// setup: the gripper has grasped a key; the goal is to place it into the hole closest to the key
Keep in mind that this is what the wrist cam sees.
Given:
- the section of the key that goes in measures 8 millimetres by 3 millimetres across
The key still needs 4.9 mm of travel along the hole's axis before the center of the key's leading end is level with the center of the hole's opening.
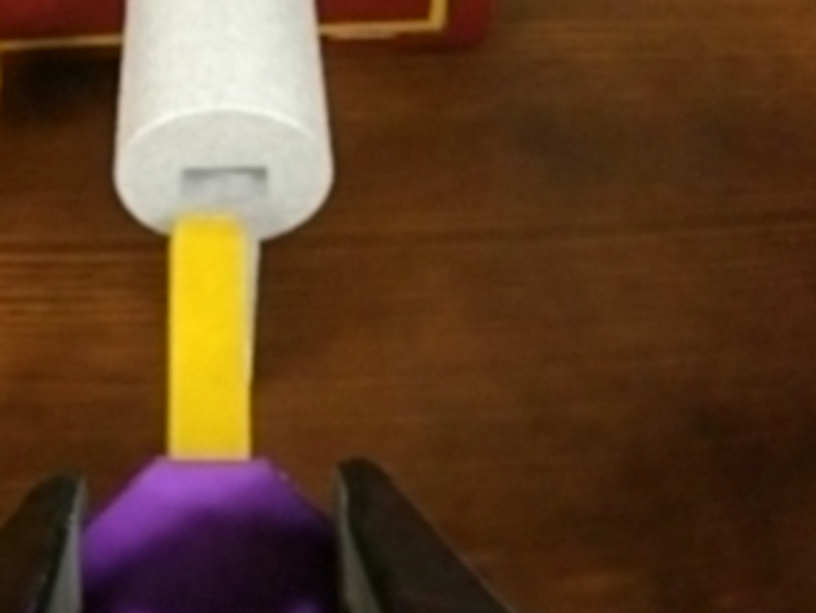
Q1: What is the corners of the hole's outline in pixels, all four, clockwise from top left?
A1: (176, 168), (269, 165), (269, 195), (179, 197)
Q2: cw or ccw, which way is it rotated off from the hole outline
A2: cw
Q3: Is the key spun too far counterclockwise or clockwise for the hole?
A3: Clockwise
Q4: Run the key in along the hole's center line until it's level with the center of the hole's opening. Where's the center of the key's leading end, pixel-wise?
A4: (206, 182)
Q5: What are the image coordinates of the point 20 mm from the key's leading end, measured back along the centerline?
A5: (208, 393)
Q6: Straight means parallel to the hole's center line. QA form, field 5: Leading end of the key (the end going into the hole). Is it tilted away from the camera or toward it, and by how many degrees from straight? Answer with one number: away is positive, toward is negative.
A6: -13.4°
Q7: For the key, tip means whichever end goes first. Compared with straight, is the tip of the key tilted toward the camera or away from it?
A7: The tip is tilted 13.4° toward the camera.
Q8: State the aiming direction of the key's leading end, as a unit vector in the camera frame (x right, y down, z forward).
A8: [-0.01, -0.88, 0.47]
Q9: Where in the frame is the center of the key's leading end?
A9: (206, 217)
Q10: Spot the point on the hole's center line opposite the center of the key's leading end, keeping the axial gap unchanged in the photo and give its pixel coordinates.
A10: (224, 216)
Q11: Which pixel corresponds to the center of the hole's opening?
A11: (223, 182)
